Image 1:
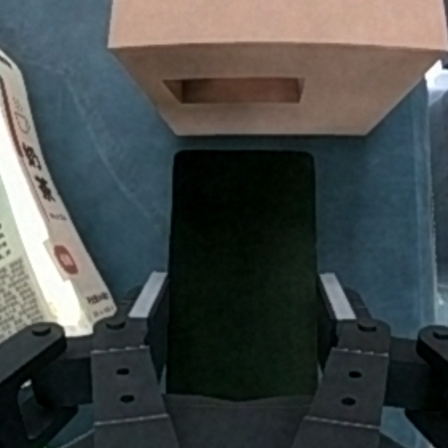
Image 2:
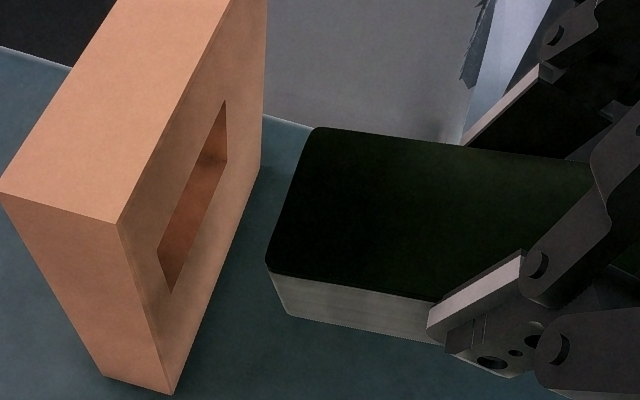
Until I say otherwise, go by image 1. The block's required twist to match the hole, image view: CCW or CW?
CCW
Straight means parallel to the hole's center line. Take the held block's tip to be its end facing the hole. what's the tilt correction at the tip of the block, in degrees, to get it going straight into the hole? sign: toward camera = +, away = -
+12°
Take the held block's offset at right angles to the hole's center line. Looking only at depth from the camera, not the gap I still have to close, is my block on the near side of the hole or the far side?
It's on the far side.
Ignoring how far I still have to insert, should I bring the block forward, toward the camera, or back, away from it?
I should bring it forward.
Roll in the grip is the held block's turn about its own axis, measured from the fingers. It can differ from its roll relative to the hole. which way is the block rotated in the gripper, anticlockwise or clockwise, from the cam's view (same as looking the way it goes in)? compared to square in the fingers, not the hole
clockwise
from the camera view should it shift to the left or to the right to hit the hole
to the left
